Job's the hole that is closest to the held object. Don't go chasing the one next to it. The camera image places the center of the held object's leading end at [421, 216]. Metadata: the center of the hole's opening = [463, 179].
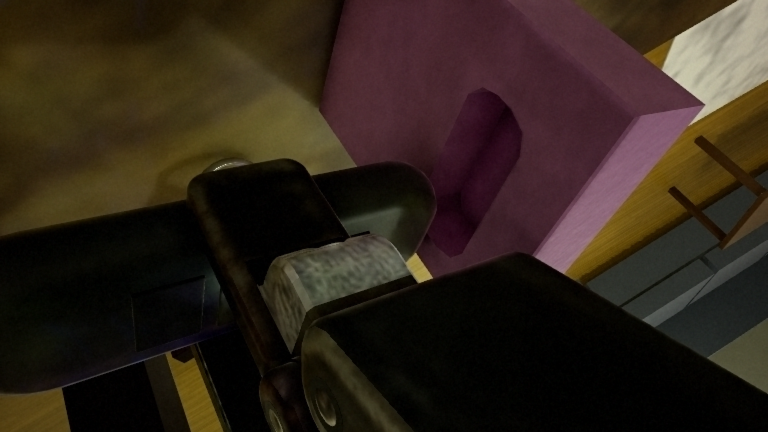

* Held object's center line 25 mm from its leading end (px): [332, 239]
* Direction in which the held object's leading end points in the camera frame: [0.82, -0.21, 0.53]
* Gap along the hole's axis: 1.0 mm
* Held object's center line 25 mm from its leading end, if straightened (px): [331, 237]
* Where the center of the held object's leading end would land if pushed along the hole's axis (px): [424, 215]
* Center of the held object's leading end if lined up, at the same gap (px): [460, 180]
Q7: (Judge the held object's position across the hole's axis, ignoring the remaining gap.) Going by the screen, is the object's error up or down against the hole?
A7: The error is down on the screen.
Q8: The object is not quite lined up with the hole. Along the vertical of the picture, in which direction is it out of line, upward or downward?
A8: Downward
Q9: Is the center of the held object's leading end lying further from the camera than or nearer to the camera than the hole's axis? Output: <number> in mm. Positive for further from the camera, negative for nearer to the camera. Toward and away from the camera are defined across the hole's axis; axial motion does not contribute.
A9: 17.6
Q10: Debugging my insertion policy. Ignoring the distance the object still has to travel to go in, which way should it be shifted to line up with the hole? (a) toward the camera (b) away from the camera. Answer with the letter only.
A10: a
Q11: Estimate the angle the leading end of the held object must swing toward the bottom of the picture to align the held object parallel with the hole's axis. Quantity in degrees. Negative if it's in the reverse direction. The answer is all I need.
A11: 1
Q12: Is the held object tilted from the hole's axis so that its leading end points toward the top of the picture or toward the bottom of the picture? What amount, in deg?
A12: 1° up
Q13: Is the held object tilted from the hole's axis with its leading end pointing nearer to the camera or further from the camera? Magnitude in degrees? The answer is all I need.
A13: 1° further
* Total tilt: 1°
